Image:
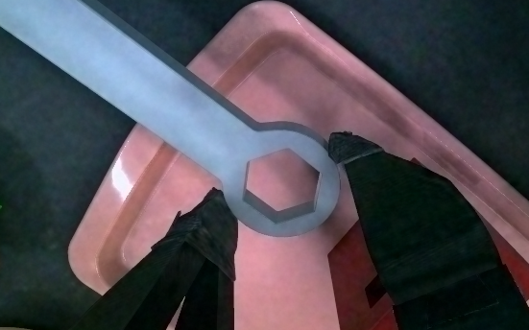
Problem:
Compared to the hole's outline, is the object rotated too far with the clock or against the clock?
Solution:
with

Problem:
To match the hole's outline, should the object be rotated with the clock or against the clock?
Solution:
against

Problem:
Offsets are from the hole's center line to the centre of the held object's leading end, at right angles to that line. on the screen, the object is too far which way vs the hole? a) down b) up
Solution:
a

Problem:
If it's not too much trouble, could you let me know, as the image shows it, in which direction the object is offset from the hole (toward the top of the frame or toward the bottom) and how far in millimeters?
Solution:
Toward the bottom of the frame, 2.2 mm

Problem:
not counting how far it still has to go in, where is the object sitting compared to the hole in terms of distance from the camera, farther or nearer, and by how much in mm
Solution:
farther, 4.3 mm

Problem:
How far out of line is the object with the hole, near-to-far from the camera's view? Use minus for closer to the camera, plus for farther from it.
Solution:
+4.3 mm

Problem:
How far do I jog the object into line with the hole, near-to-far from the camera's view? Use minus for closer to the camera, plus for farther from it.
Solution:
-4.3 mm
